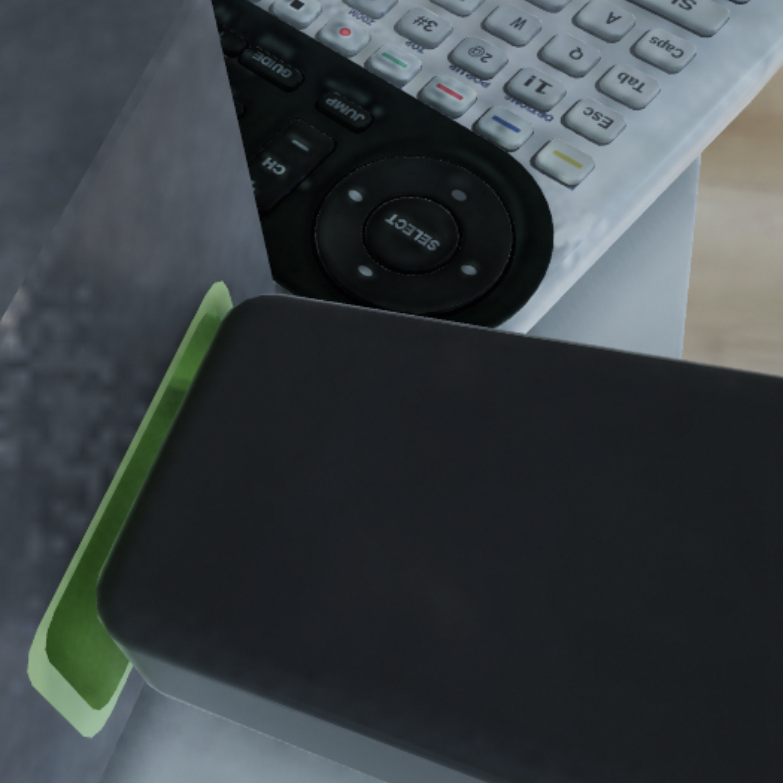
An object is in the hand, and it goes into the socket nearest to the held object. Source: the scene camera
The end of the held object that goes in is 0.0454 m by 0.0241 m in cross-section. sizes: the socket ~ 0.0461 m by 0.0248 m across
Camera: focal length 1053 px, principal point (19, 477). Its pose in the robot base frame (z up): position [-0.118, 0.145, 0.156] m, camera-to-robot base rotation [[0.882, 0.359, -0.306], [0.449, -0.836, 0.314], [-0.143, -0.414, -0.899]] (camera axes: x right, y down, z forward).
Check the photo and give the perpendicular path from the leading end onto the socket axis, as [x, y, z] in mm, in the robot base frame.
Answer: [0.0, -4.4, 0.0]
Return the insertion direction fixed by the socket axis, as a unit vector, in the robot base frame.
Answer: [-0.98, 0.00, -0.22]
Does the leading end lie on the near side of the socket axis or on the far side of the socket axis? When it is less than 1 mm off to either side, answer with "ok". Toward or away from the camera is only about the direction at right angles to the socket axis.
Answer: far side
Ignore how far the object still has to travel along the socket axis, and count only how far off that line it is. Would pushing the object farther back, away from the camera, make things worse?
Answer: Yes
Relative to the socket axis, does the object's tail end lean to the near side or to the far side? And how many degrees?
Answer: 1° to the near side
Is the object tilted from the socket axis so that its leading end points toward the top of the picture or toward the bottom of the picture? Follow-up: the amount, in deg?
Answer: 1° down
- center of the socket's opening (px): (156, 512)
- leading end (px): (178, 483)
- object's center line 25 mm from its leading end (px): (388, 541)
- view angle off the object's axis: 68°
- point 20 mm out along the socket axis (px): (320, 562)
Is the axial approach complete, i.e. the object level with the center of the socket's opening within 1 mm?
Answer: yes
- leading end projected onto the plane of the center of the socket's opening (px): (171, 481)
